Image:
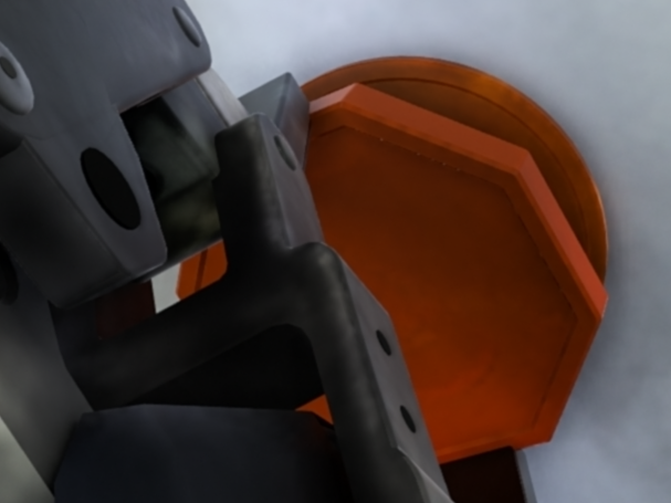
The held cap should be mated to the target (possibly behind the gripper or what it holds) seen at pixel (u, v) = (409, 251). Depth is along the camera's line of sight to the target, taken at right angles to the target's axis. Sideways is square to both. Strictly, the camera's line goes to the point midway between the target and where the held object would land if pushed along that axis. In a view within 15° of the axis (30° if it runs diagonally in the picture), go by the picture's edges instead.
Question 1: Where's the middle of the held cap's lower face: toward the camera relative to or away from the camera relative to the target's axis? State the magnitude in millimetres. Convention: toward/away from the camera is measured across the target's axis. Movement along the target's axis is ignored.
toward, 0.3 mm
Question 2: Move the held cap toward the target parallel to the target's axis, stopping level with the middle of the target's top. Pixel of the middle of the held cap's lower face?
(410, 250)
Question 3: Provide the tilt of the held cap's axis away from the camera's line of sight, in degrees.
38.7 deg
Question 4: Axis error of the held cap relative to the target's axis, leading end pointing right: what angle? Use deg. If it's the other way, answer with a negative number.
1.2
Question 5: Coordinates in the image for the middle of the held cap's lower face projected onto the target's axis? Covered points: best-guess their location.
(393, 283)
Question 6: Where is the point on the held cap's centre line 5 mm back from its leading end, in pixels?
(383, 299)
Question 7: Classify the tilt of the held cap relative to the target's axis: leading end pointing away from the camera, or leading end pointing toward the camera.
toward
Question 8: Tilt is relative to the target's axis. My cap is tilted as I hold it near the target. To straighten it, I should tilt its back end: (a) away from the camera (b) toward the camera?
b
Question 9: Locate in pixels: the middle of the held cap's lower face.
(393, 281)
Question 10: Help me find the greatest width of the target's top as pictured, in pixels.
395 px
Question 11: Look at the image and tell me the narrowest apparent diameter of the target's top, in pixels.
360 px
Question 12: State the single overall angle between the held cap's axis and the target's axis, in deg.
12.2 deg
